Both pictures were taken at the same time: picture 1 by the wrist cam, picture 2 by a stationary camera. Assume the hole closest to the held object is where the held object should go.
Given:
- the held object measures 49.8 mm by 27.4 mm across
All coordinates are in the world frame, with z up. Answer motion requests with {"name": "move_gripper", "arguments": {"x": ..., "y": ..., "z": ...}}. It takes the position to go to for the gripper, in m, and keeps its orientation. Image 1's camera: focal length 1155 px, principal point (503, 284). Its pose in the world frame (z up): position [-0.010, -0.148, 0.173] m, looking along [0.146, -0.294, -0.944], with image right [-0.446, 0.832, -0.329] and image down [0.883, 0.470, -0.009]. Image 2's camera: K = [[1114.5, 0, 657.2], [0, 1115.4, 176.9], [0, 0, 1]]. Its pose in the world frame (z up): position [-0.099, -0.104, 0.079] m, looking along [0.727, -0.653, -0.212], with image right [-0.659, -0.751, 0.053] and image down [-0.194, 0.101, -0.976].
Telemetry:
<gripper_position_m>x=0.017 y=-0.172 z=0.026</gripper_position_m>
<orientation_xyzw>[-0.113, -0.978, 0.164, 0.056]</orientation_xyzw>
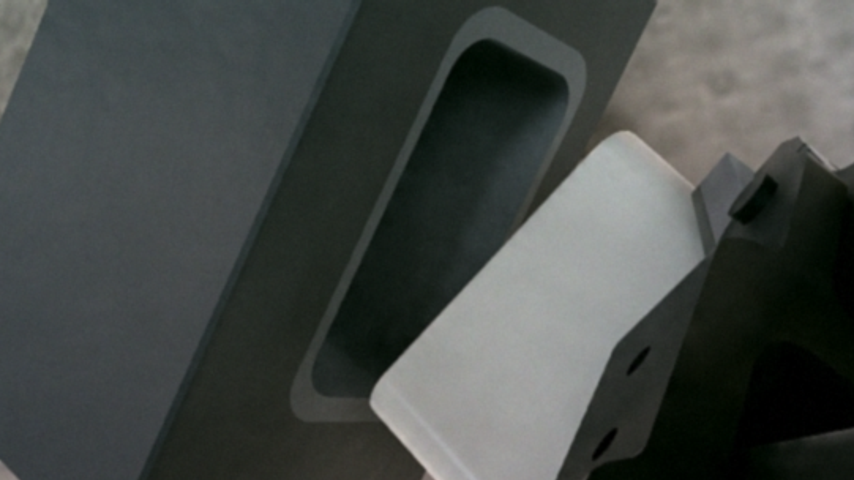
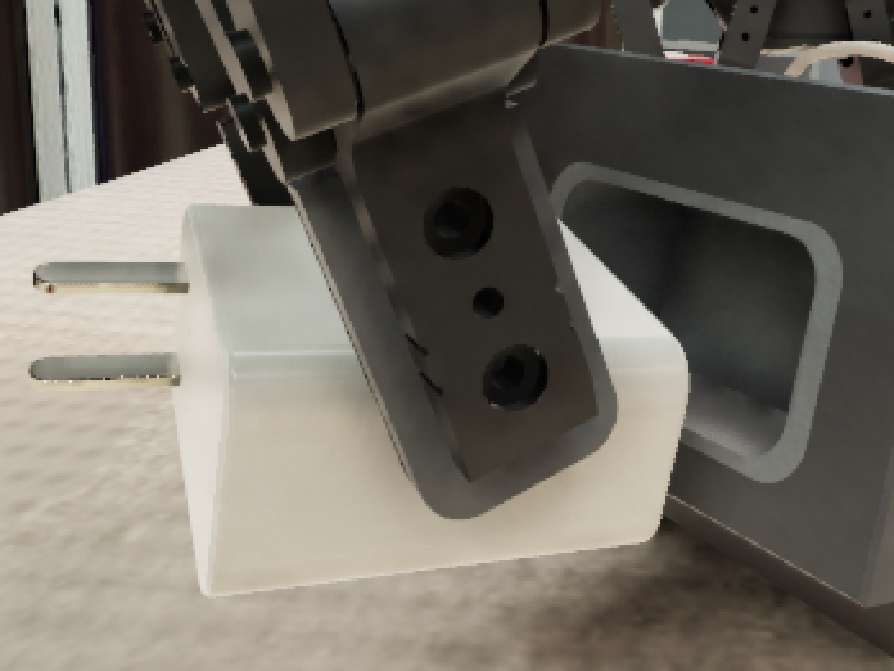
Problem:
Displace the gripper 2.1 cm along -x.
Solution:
{"name": "move_gripper", "arguments": {"x": -0.004, "y": -0.172, "z": 0.026}}
